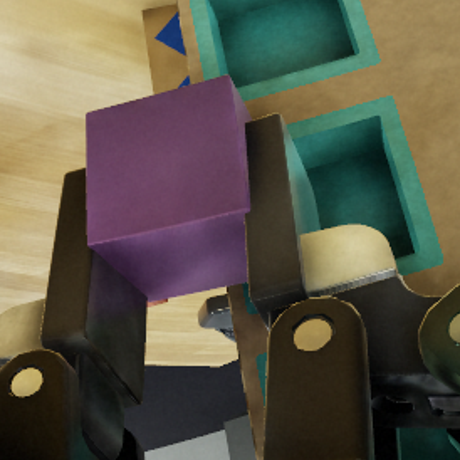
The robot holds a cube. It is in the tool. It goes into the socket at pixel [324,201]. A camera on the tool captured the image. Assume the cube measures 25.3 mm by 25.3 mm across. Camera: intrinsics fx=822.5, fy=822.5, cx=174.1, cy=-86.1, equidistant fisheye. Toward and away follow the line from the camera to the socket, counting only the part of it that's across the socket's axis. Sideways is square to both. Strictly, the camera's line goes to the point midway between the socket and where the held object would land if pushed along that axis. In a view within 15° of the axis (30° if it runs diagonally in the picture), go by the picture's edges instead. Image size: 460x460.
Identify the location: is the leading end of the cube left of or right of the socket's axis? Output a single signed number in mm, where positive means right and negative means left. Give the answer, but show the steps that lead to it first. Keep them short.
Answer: Leading end at x=210, y=225, socket at x=324, y=201
Gap along the axis ≈ 3.4 mm
Pushed straight in, it lands at x=214, y=231
Its miss has a component of 111.6 px left
Scale that way ≈ 5.57 px/mm
Offset = 111.6 / 5.57 = 20.0 mm
Answer: -20.0
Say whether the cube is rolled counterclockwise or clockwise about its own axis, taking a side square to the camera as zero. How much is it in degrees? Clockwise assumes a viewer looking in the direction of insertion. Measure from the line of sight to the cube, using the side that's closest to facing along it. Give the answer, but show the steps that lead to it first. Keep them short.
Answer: Across its leading end, its midline runs from x=143, y=240 to x=278, y=208
Square to the camera, that would run from x=152, y=266 to x=267, y=184
So it's rolled about 26° clockwise
Answer: 26° clockwise
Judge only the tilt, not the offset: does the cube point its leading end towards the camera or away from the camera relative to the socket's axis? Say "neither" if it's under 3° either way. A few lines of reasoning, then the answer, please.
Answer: Leading end at x=210, y=225
20 mm back along its center line: x=172, y=174
If it were straight, that would be at x=181, y=184
The difference has a component of 13.9 px away from the camera
At about 5.58 px/mm, that's 13.9 / 5.58 = 2.5 mm
Its rear end leans asin(2.5 / 20) = 7° that way, so its leading end points towards the camera
Answer: Towards
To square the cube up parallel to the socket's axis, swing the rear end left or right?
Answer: Right
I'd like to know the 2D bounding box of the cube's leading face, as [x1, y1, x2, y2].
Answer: [140, 149, 289, 303]
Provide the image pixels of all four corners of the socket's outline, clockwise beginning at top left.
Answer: x=235, y=154, x=379, y=114, x=421, y=251, x=263, y=293
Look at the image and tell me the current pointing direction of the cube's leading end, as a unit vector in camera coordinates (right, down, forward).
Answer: [0.34, 0.70, 0.63]
